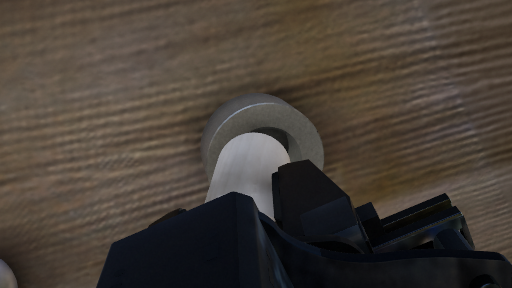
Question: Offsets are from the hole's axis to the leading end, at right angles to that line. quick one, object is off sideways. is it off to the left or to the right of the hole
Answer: to the left
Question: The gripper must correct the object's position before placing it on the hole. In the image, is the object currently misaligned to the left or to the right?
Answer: To the left
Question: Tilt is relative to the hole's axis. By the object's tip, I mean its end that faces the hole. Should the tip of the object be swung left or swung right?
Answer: It should be swung left.
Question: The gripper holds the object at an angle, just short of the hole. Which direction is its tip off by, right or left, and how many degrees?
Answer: Right, 11 degrees
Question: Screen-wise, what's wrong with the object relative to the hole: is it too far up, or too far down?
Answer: It's too far up on the screen.
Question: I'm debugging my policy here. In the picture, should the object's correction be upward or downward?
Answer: Downward
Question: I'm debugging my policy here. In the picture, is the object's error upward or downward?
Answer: Upward
